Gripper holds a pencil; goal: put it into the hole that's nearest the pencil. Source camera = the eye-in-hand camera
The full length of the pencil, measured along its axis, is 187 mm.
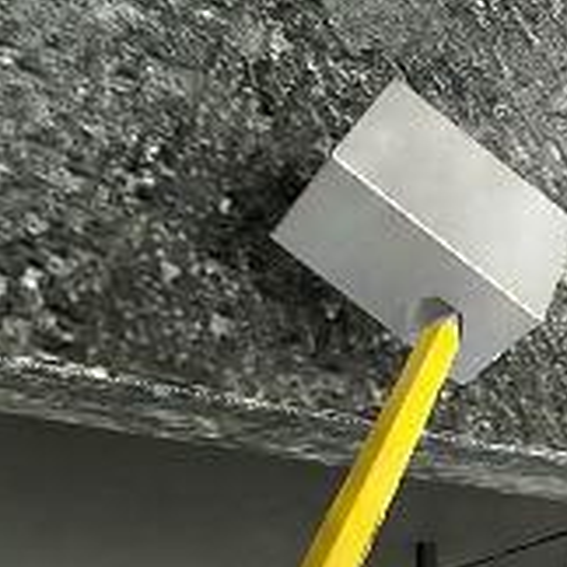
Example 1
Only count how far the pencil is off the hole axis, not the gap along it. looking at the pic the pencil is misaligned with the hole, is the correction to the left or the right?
to the left
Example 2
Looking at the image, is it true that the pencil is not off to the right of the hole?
No
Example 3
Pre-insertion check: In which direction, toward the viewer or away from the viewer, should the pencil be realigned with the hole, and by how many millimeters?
Away from the viewer, 6.4 mm
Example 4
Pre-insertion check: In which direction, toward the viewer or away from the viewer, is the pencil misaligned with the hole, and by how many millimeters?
Toward the viewer, 6.4 mm
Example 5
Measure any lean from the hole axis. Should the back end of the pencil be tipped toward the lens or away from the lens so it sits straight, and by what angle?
Away from the lens, 10°
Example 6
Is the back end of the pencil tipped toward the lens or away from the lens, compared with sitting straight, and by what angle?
Toward the lens, 10°
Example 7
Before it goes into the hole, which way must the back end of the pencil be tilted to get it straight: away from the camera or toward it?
The back end must be tilted 10° away from the camera.
